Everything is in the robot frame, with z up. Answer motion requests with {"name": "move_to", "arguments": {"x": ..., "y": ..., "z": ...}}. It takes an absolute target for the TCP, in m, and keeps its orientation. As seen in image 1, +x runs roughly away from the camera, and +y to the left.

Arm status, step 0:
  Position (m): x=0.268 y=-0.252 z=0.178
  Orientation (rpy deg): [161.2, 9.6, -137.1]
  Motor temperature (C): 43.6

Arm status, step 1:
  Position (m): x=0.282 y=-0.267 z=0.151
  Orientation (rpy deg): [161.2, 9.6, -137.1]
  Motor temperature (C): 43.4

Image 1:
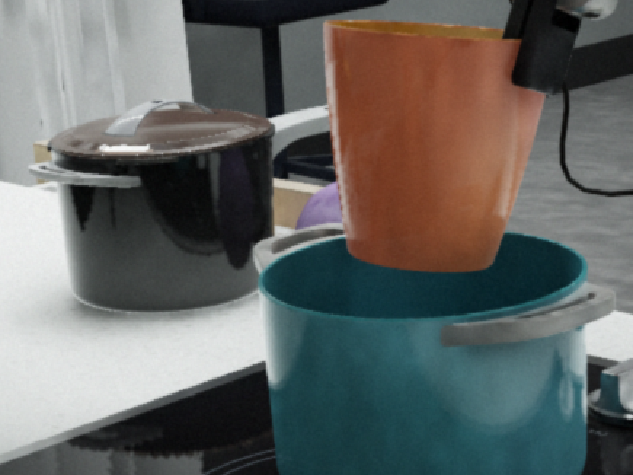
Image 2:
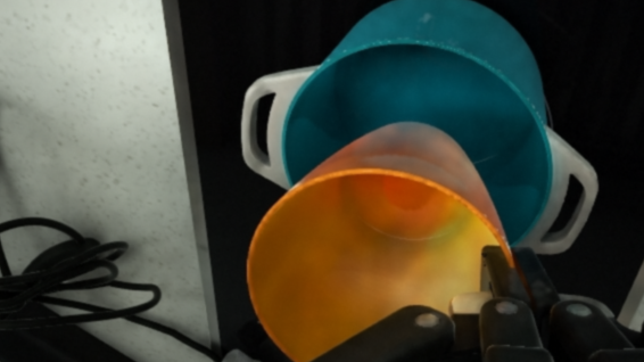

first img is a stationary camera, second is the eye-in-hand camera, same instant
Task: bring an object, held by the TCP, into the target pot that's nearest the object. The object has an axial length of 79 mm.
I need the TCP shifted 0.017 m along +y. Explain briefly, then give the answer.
Now at x=0.282 y=-0.267 z=0.151
Move by x=0.000 y=0.017 z=0.000
x: 0.282 + 0.000 = 0.282
y: -0.267 + 0.017 = -0.250
z: 0.151 + 0.000 = 0.151
Answer: {"name": "move_to", "arguments": {"x": 0.282, "y": -0.250, "z": 0.151}}
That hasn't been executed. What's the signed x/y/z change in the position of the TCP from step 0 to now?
x=0.014 y=-0.015 z=-0.027
